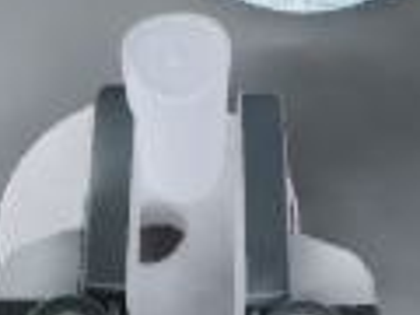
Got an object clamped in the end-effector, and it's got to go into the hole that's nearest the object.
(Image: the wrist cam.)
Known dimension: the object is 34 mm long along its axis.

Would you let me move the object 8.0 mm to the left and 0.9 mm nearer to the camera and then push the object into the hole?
Yes. It's already straight, so go ahead.

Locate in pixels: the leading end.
(180, 162)

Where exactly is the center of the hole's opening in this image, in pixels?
(145, 221)

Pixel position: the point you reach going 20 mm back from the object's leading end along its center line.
(178, 104)

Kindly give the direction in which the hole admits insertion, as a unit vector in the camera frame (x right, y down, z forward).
[0.04, 0.45, 0.89]

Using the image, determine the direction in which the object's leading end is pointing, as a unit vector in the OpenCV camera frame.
[0.01, 0.43, 0.90]

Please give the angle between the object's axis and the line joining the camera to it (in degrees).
27

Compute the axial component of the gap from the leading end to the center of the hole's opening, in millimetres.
20.7

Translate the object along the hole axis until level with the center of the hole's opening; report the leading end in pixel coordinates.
(185, 211)

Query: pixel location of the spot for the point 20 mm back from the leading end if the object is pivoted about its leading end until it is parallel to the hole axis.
(174, 102)
